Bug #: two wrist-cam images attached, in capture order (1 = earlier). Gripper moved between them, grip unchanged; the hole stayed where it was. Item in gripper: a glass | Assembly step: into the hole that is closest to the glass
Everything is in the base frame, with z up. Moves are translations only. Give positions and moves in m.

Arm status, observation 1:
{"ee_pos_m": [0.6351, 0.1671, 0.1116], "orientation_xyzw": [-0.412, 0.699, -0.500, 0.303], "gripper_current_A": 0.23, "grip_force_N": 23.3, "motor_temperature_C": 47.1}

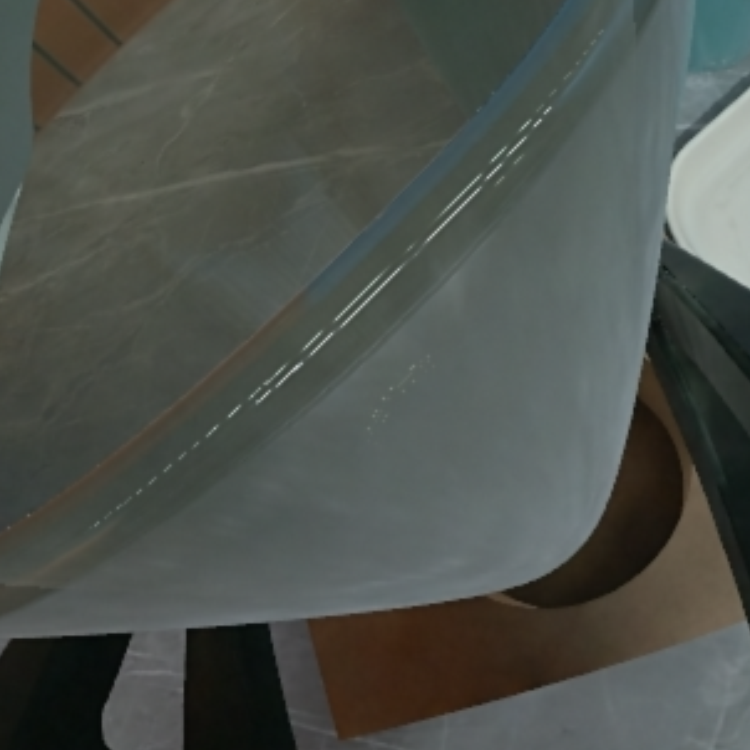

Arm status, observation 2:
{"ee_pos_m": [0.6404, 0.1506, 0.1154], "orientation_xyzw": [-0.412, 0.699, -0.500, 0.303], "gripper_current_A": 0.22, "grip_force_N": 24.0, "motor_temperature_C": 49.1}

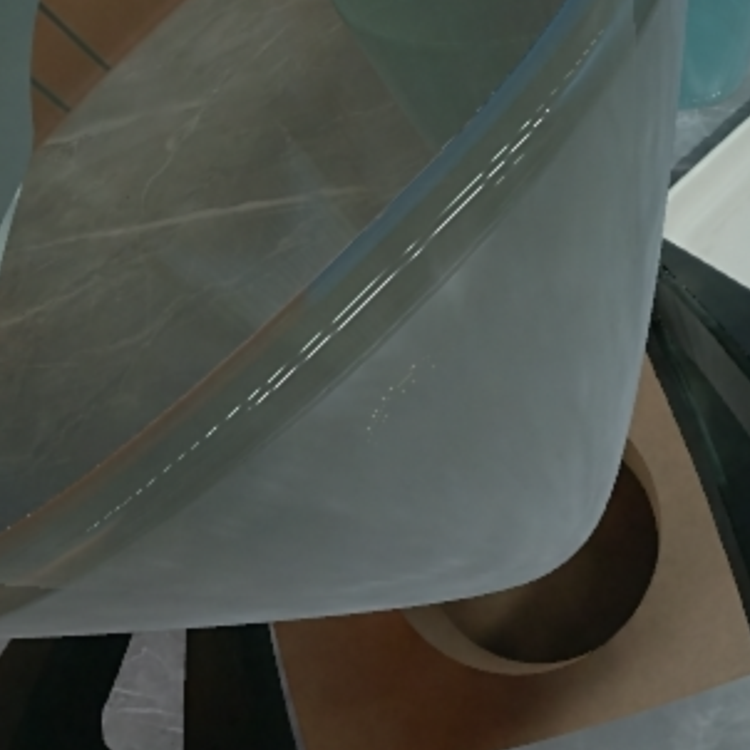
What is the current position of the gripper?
[0.6404, 0.1506, 0.1154]
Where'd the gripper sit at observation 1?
[0.6351, 0.1671, 0.1116]
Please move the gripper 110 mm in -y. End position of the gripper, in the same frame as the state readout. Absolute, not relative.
[0.6404, 0.0406, 0.1154]
